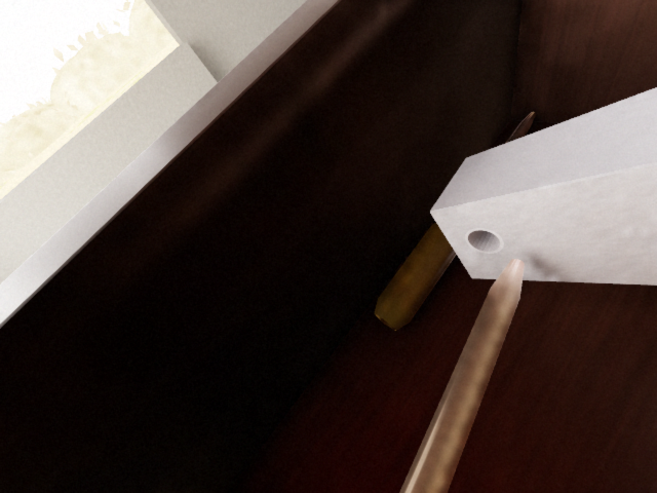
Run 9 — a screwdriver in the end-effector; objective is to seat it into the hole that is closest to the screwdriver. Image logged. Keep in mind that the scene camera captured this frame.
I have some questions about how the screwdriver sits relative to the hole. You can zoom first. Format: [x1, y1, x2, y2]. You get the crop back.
[430, 160, 620, 350]
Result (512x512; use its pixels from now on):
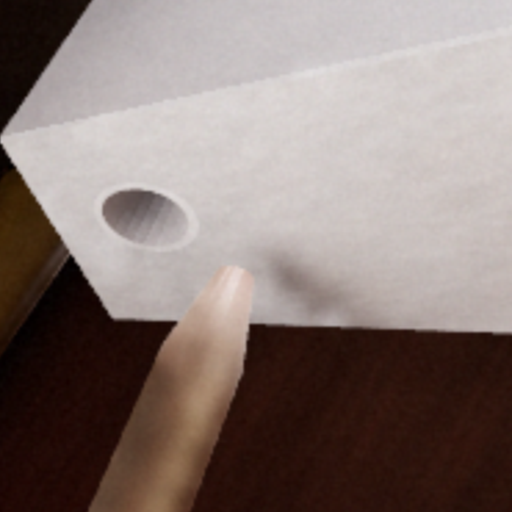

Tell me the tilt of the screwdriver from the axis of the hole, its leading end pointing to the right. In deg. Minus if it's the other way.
0.4

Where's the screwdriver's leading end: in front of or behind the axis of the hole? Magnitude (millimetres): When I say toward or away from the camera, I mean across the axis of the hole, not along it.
1.0 mm in front

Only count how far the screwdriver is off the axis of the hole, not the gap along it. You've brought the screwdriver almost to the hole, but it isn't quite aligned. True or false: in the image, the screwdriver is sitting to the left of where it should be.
False
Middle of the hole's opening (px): [143, 218]
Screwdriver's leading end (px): [234, 277]
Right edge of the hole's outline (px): [188, 231]
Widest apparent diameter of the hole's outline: 89 px
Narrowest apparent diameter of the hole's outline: 54 px
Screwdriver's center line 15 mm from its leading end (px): [181, 406]
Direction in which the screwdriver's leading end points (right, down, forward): [0.59, -0.69, 0.41]
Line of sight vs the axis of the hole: 47.3 degrees
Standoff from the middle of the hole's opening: 4.6 mm
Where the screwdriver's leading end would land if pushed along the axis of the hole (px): [248, 242]
